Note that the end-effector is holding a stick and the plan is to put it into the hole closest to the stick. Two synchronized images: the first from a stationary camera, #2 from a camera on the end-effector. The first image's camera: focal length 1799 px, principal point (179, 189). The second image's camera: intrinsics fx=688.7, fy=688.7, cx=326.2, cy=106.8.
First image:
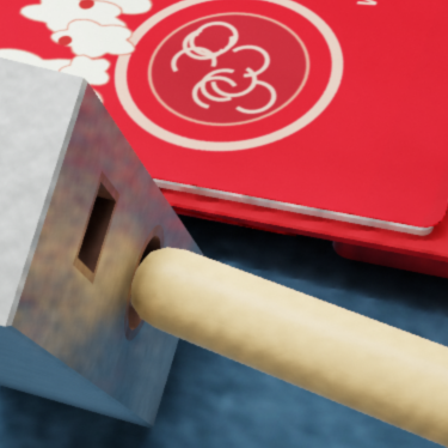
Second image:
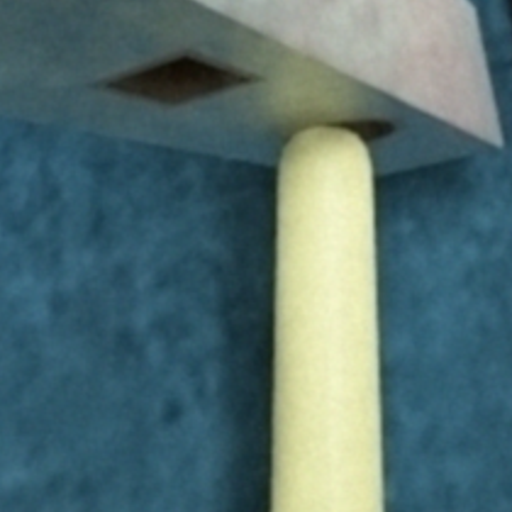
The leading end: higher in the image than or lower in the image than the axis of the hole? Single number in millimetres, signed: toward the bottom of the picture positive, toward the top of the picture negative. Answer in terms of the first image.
-0.7
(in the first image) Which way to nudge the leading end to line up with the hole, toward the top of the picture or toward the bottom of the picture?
down
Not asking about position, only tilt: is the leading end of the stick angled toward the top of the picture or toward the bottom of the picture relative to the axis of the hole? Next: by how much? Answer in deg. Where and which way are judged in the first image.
6.1° up
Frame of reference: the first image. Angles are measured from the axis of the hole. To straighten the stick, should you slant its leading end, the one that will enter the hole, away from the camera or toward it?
toward
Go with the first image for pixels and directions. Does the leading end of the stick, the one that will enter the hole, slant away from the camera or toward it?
away
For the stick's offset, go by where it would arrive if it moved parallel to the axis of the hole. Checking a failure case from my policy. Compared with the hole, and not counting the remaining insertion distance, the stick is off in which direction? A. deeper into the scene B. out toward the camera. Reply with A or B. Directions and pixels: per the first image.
B
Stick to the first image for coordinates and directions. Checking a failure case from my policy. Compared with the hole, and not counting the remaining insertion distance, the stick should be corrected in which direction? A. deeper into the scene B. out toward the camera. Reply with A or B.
A
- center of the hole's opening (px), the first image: (144, 282)
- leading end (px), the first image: (137, 276)
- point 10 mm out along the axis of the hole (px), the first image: (203, 298)
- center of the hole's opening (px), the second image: (346, 134)
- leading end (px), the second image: (324, 129)
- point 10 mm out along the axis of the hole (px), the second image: (356, 199)
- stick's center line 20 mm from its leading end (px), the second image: (325, 270)
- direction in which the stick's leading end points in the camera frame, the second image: [-0.01, -0.96, 0.27]
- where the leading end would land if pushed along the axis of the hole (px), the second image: (324, 128)
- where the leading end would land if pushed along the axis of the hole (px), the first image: (137, 275)
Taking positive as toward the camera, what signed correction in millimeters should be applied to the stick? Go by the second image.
-5.8 mm
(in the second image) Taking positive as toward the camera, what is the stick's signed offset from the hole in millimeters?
+5.8 mm
